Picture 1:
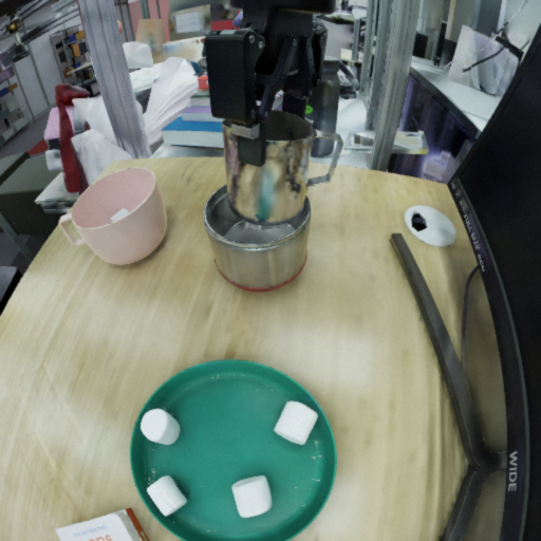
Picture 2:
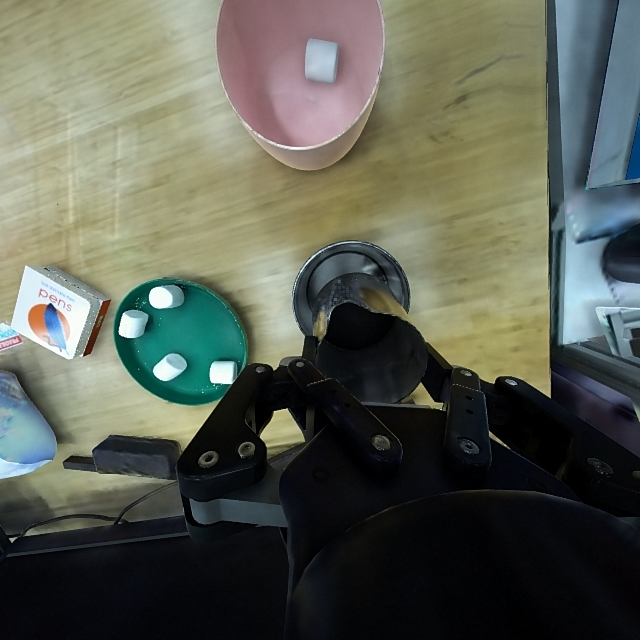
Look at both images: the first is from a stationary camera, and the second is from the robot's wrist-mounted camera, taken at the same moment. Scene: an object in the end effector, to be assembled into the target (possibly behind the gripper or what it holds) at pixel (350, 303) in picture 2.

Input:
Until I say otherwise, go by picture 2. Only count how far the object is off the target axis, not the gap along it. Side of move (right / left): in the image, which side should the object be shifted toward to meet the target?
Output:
Left
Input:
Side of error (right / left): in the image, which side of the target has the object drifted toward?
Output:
Right
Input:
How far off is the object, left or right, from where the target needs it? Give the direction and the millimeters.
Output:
3.8 mm right
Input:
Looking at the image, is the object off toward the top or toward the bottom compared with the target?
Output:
It's off toward the bottom of the image.
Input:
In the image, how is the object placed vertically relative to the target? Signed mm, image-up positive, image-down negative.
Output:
-9.2 mm
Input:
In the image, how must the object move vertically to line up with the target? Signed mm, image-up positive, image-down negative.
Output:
+9.2 mm
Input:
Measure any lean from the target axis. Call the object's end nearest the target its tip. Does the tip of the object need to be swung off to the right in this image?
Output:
Yes.
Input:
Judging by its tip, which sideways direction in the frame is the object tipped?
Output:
Left
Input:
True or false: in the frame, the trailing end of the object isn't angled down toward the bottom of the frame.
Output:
False
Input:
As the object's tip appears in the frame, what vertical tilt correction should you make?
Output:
Tip tilted down
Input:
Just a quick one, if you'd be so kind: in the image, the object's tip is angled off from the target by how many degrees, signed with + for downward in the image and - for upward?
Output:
-6°
